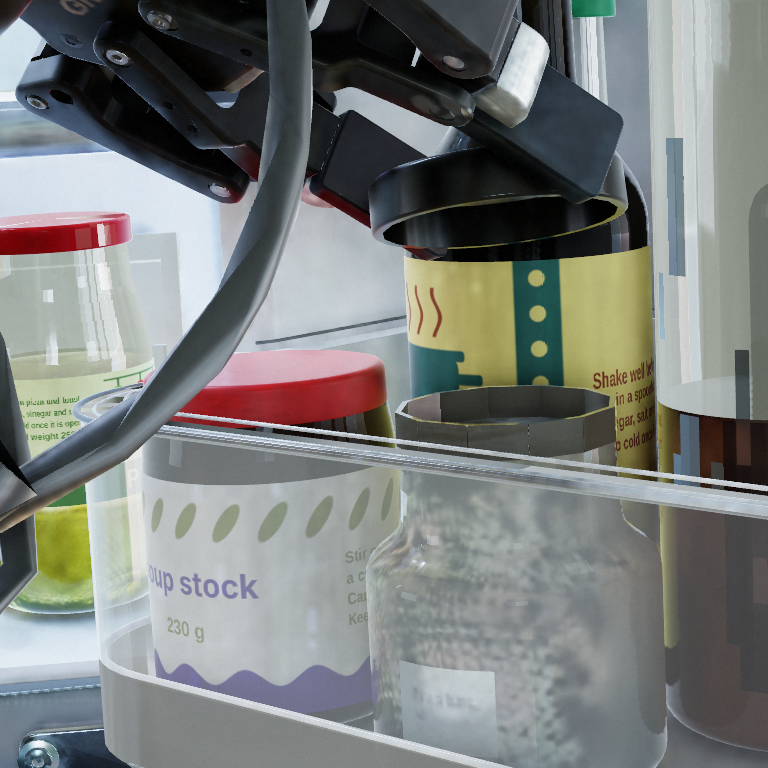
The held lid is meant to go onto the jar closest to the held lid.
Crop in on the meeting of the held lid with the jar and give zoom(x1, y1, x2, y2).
zoom(340, 90, 730, 480)
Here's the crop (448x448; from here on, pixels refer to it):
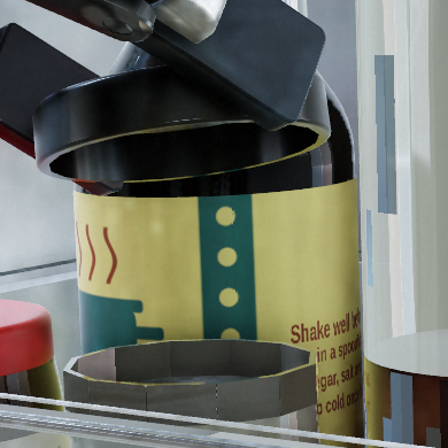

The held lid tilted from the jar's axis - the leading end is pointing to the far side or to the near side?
Near side

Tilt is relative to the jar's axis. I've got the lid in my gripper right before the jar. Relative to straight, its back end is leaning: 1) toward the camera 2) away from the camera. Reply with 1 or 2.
2

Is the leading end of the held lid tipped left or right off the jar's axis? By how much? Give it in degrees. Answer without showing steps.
Right, 4 deg

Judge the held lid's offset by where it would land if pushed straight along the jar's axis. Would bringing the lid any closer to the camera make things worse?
Yes

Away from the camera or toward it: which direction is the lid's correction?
Away from the camera.

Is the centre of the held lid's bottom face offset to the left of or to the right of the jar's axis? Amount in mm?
Left, 0.1 mm
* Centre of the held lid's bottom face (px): [183, 153]
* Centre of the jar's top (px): [191, 359]
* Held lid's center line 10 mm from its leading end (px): [178, 104]
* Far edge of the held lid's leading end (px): [187, 178]
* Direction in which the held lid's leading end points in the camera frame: [0.10, 0.99, -0.11]
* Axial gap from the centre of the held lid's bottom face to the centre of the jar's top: 42.5 mm
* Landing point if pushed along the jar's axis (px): [190, 363]
